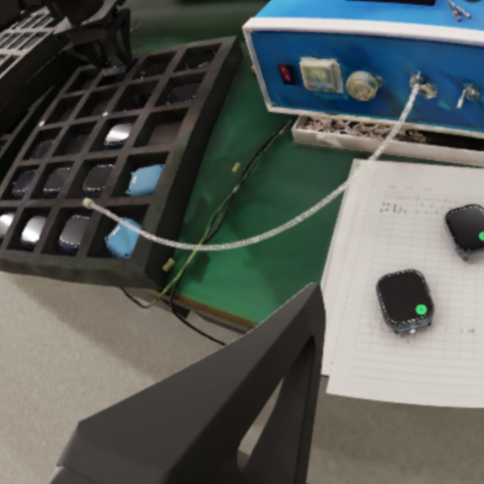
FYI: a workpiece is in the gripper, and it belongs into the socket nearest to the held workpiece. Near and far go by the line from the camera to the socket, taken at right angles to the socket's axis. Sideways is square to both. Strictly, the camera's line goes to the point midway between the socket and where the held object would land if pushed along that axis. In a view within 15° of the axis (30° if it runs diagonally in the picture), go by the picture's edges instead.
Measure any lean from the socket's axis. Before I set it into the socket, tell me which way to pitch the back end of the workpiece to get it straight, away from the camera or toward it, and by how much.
Toward the camera by 4°
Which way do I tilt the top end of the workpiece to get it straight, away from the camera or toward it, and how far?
Toward the camera, 4 degrees
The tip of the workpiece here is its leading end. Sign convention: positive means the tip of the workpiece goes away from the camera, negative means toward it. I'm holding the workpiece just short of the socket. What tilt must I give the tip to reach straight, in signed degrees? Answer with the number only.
4
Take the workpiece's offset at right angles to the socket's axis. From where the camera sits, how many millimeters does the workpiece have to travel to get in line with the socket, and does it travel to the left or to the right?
5.6 mm, to the left
